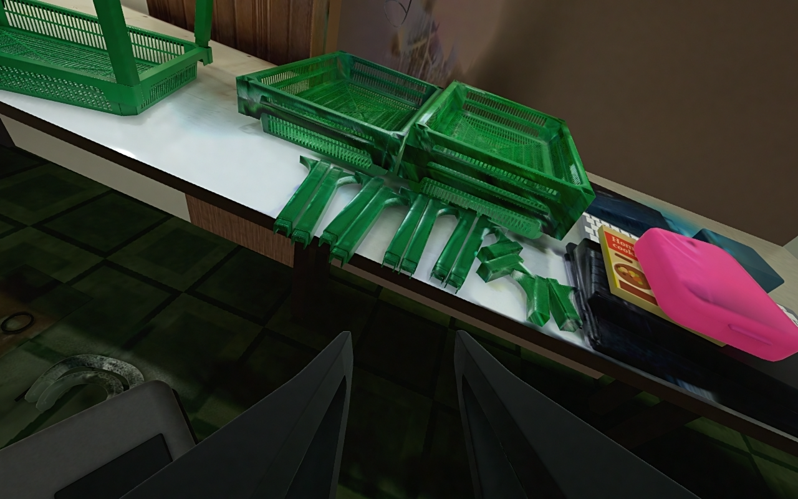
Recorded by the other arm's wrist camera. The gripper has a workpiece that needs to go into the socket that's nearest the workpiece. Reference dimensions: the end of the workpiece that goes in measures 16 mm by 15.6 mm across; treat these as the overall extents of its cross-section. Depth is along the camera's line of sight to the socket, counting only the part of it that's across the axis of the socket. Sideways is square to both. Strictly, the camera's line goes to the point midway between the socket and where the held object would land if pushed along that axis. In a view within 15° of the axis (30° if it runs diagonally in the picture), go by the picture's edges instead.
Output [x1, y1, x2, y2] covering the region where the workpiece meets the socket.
[140, 0, 240, 100]
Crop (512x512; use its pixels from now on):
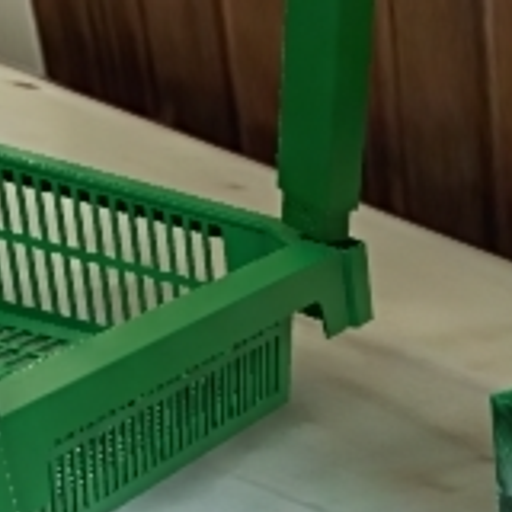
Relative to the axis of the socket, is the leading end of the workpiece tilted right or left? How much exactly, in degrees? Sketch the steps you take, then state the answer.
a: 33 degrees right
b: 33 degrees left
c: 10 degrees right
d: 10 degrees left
Leading end at (314, 230)
50 mm back along its center line: (323, 78)
If it were straight, that would be at (293, 67)
The difference has a component of 29.6 px right
At about 3.42 px/mm, that's 29.6 / 3.42 = 8.7 mm
Its top leans asin(8.7 / 50) = 10° that way, so its leading end points left
Answer: d
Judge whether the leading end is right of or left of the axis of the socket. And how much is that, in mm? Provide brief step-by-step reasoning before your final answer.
Leading end at (314, 230), socket at (330, 239)
Gap along the axis ≈ 2.0 mm
Pushed straight in, it lands at (314, 236)
Its miss has a component of 15.6 px left
Scale that way ≈ 3.2 px/mm
Offset = 15.6 / 3.2 = 4.9 mm
Answer: left, 4.9 mm
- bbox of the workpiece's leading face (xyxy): [279, 217, 348, 243]
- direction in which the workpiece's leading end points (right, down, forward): [-0.43, 0.68, 0.59]
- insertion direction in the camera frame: [-0.25, 0.72, 0.64]
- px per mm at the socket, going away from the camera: 0.8
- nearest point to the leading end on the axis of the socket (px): (329, 232)
